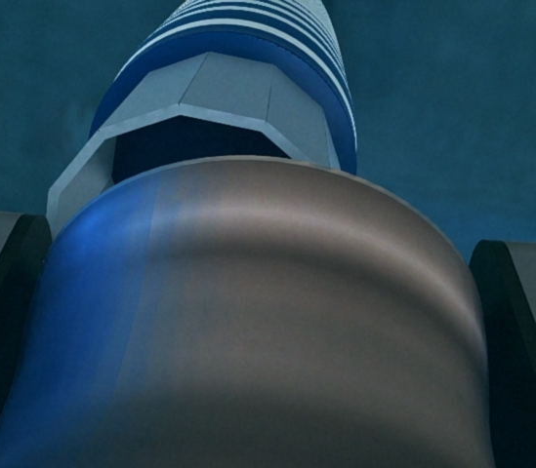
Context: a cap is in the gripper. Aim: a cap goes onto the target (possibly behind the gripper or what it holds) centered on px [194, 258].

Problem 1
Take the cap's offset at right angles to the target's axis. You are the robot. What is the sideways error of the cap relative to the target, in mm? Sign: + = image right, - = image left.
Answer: +9 mm

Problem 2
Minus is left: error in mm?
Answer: 9 mm

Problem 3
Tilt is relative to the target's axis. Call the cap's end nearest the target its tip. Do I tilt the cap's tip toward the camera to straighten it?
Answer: No.

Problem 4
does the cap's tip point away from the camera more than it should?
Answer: no
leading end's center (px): [253, 337]
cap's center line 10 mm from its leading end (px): [246, 414]
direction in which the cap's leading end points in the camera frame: [0.10, -0.64, 0.76]
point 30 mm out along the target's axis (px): [154, 397]
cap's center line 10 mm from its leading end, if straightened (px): [248, 393]
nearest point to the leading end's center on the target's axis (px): [174, 328]
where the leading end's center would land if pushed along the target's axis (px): [261, 265]
